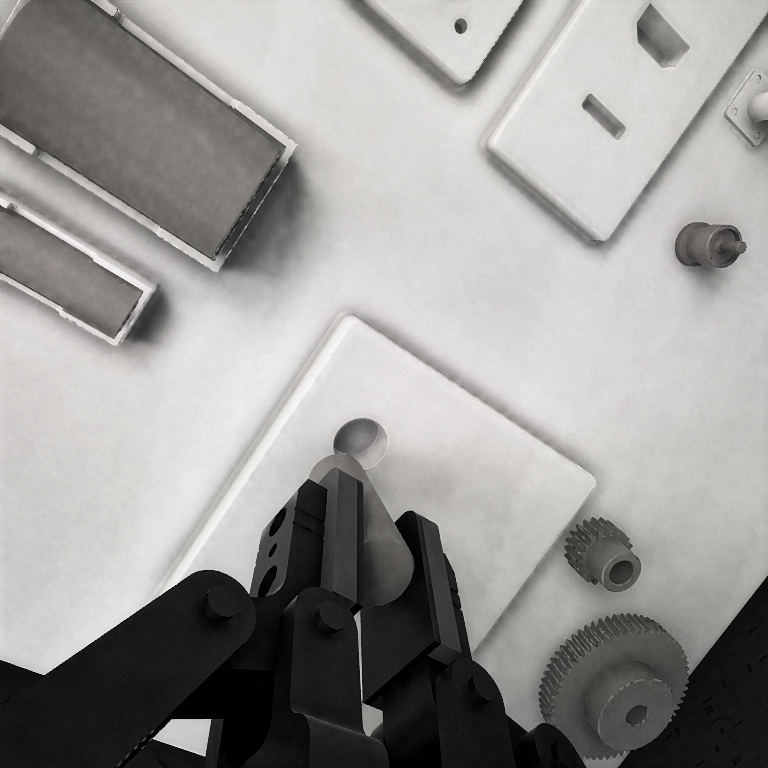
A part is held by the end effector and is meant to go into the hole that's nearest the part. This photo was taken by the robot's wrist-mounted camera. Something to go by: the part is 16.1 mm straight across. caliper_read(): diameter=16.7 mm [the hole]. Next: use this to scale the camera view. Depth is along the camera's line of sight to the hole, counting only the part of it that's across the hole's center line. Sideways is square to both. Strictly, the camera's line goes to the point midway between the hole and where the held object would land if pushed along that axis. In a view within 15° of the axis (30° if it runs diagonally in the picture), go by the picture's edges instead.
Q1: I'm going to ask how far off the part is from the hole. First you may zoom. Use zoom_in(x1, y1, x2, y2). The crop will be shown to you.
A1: zoom_in(150, 330, 410, 590)
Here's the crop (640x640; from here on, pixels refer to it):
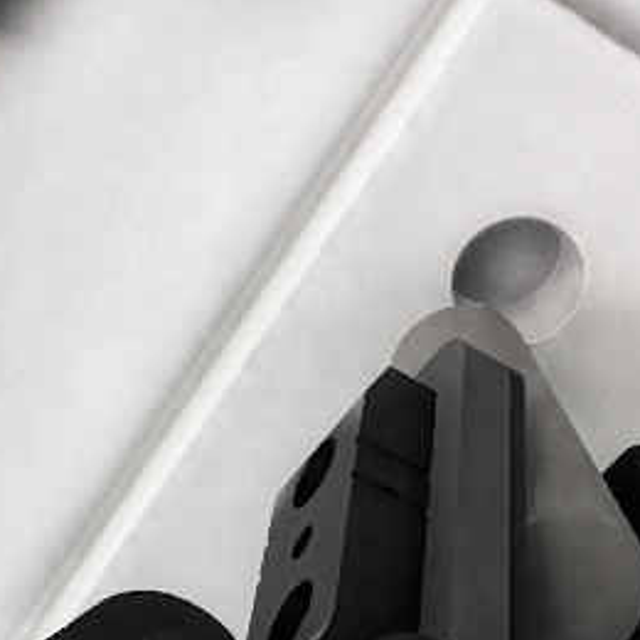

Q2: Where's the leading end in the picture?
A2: [459, 371]

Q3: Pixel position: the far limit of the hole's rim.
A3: [544, 338]

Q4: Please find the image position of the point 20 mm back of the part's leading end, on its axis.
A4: [492, 447]

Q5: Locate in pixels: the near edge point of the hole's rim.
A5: [493, 224]

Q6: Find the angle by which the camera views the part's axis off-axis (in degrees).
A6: 25°

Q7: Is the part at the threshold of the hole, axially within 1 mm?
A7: No

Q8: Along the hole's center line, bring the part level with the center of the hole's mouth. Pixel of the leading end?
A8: [437, 314]

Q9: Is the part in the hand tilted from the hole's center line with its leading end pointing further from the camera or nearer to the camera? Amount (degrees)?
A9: Further, 1°

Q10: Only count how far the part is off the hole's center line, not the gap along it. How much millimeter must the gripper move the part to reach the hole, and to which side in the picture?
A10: 10.8 mm to the right

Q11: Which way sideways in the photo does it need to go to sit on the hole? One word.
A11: right

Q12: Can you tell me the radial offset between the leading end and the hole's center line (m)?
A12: 0.0108 m
